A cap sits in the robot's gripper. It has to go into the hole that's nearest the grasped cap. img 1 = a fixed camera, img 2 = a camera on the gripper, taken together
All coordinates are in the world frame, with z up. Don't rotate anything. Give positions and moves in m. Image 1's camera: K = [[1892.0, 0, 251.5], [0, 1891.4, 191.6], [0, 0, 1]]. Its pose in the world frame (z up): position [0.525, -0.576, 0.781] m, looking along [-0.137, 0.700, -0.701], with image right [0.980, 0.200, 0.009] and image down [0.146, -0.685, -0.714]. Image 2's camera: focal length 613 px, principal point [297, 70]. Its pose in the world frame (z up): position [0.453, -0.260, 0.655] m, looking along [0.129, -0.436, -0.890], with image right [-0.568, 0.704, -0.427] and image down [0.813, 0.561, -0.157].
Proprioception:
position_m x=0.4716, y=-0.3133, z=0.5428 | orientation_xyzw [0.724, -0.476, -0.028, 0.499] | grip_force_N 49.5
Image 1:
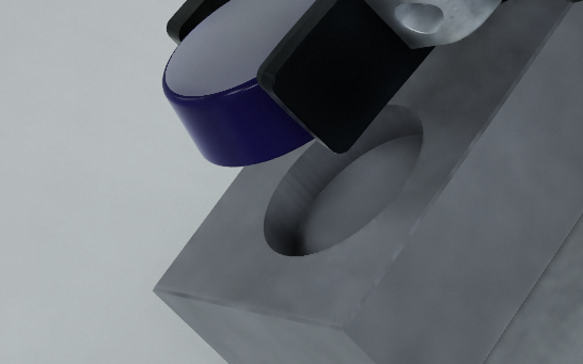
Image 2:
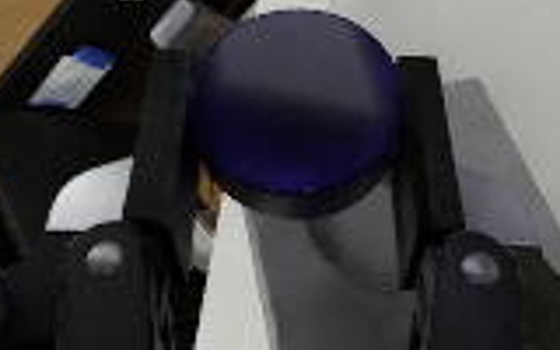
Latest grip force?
49.5 N
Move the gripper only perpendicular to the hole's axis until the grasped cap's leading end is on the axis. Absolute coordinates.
x=0.4588, y=-0.2959, z=0.5320
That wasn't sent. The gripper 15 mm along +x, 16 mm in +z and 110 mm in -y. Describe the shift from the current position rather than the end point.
x=0.0150, y=-0.1100, z=0.0160
